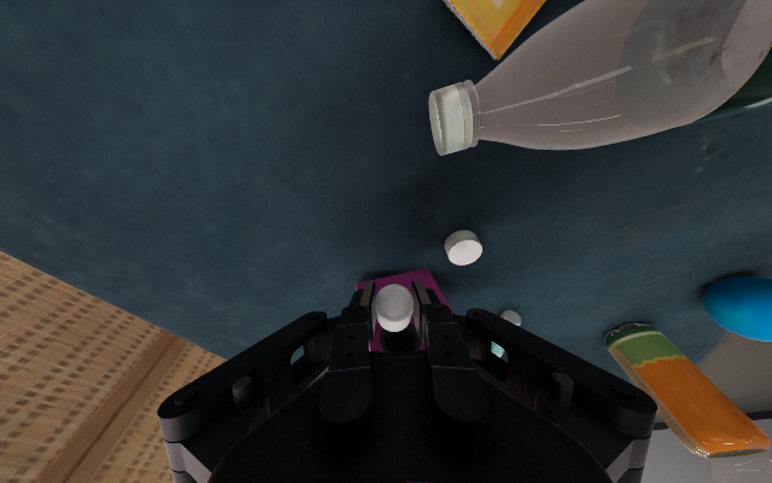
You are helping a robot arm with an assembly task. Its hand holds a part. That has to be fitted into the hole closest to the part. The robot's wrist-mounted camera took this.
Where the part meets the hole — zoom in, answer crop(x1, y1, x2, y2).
crop(330, 250, 460, 380)
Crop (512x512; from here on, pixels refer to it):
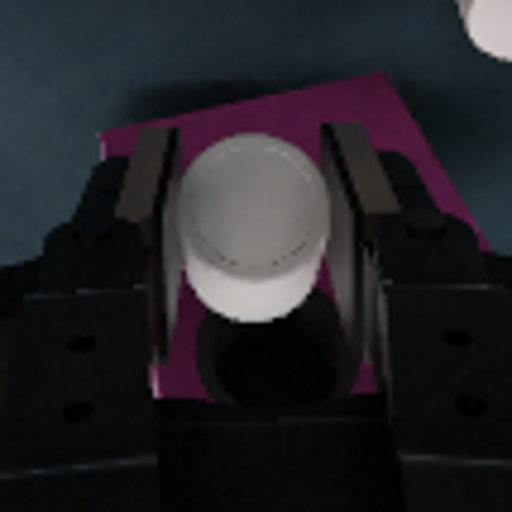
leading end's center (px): (251, 250)
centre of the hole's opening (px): (276, 349)
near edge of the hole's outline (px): (275, 416)
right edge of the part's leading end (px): (320, 255)
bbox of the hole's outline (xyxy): [210, 289, 343, 416]
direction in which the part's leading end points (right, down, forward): [0.02, 0.57, 0.82]
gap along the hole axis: 23.7 mm
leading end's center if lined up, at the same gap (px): (280, 281)
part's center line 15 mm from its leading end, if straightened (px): (252, 200)
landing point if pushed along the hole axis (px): (250, 319)
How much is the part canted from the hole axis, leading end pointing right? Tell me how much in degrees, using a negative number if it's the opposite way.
-1
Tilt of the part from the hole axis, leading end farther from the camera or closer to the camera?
farther
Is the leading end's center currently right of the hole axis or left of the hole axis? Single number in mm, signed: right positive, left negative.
-5.5
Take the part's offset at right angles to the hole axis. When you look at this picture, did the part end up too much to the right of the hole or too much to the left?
left
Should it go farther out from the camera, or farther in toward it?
Farther in toward the camera, 5.8 mm.
